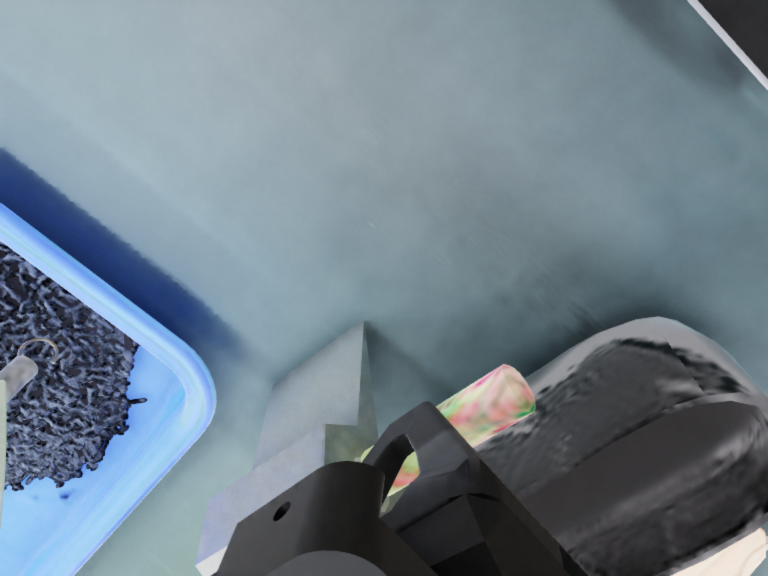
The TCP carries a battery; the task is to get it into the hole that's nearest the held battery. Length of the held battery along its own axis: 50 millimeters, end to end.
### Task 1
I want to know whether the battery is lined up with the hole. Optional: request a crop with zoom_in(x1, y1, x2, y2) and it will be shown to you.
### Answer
zoom_in(300, 330, 540, 570)
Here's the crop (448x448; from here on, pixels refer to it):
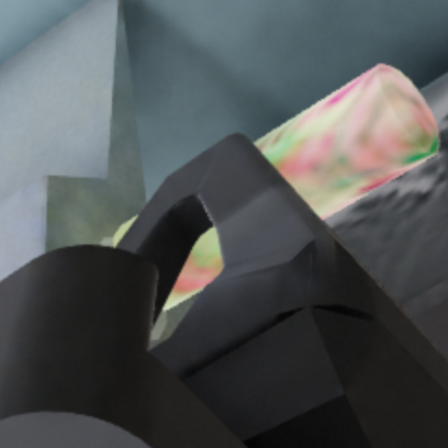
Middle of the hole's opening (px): (131, 288)
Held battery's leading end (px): (139, 270)
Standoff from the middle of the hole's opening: 1.1 mm
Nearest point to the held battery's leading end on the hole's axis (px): (136, 284)
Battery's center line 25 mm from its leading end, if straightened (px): (270, 192)
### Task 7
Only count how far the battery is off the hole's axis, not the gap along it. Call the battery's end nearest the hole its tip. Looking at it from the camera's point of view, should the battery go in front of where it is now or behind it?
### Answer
front
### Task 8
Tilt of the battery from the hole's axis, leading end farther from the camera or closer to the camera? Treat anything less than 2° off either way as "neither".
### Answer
neither
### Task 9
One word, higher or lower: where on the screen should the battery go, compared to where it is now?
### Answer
lower
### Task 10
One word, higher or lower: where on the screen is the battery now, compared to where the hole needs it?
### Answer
higher
